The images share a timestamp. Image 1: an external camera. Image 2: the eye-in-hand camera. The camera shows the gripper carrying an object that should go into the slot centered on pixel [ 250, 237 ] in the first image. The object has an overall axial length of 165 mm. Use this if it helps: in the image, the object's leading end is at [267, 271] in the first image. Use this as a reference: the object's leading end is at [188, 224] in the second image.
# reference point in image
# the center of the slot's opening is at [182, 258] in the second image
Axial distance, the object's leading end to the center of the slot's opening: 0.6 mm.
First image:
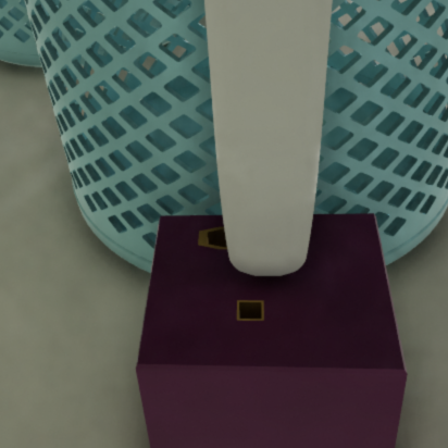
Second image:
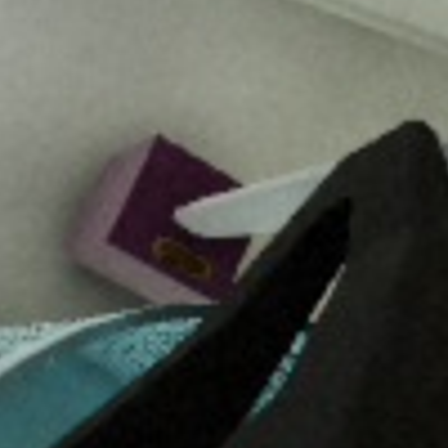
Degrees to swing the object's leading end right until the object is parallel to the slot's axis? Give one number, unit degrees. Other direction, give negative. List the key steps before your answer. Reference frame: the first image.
Leading end at [267, 271]
30 mm back along its center line: [264, 51]
If it were straight, that would be at [264, 53]
The difference has a component of 0.2 px left
At about 10.21 px/mm, that's 0.2 / 10.21 = 0.0 mm
Its tail end leans asin(0.0 / 30) = 0° that way
Answer: 0
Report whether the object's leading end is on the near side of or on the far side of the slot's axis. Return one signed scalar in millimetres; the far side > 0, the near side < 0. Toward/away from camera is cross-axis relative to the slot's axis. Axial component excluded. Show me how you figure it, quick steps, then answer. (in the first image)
The first image: leading end at [267, 271], slot at [250, 237]
The second image: leading end at [188, 224], slot at [182, 258]
Let g be the gap along the axis, d the offset away from the first image's camera, and s the offset to the right in the first image
s ≈ 2.0 mm
In the first image it looks -4.2 mm out along the axis: 0.75 g + 0.67 d - 0.01 s = -4.2
In the second image it looks 2.2 mm out along the axis: 0.39 g - 0.51 d - 0.77 s = 2.2
Solving: g = 0.6 mm, d = -6.9 mm
Answer: -6.9
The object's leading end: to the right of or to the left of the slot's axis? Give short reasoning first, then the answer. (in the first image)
Leading end at [267, 271], slot at [250, 237]
Gap along the axis ≈ 0.6 mm
Pushed straight in, it lands at [267, 274]
Its miss has a component of 16.0 px right
Scale that way ≈ 7.86 px/mm
Offset = 16.0 / 7.86 = 2.0 mm
Answer: right
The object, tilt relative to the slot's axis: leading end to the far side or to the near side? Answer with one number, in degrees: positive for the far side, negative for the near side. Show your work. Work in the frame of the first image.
Leading end at [267, 271]
30 mm back along its center line: [264, 51]
If it were straight, that would be at [264, 53]
The difference has a component of 2.0 px to the far side
At about 4.75 px/mm, that's 2.0 / 4.75 = 0.4 mm
Its tail end leans asin(0.4 / 30) = 1° that way, so its leading end points to the near side
Answer: -1
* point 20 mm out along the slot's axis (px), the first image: [246, 108]
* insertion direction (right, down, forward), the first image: [0.10, 0.78, 0.61]
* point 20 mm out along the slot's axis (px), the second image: [222, 253]
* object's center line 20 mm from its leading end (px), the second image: [228, 216]
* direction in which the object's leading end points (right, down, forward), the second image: [-0.40, 0.20, 0.89]
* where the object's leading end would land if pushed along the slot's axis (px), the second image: [187, 224]
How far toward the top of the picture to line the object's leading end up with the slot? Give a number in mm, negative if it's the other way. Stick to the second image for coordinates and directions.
-6.8
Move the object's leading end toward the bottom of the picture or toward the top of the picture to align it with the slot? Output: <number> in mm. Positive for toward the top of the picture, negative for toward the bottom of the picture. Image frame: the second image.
-6.8
